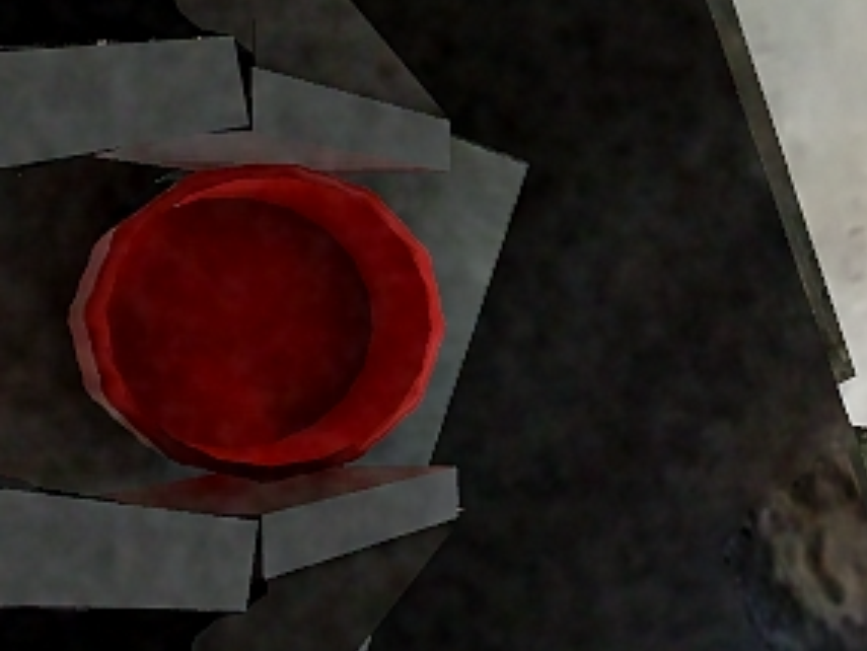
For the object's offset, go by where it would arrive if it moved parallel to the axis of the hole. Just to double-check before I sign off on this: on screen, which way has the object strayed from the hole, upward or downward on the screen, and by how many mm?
Downward, 2.7 mm

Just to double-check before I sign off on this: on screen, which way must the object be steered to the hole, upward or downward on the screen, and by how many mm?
Upward, 2.7 mm

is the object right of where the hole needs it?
no
